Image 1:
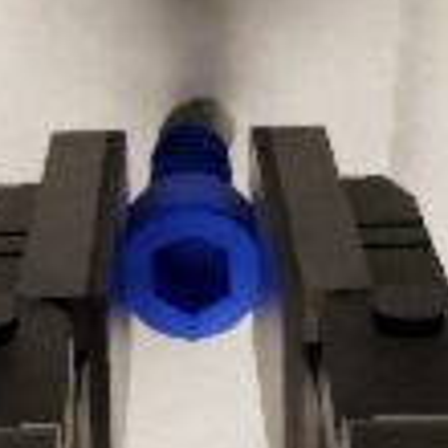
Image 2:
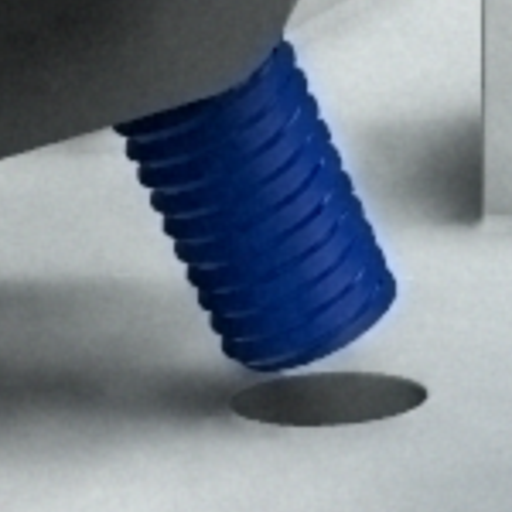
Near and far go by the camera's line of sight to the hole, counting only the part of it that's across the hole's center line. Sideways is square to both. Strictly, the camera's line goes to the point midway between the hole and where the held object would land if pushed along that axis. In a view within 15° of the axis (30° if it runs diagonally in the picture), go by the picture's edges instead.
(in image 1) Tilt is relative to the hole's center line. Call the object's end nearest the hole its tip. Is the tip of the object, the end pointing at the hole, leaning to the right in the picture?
Yes
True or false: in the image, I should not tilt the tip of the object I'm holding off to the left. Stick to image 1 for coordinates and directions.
False
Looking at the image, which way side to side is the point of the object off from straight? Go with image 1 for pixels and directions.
Right
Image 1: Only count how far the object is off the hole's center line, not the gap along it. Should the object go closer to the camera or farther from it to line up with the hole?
Farther
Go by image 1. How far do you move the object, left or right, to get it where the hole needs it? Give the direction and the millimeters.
2 mm right
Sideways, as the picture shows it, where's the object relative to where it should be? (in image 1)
Too far left
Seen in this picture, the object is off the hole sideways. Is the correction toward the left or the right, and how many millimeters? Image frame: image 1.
Toward the right, 2 mm
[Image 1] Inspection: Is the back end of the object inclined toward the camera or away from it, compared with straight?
The back end is inclined 23° toward the camera.
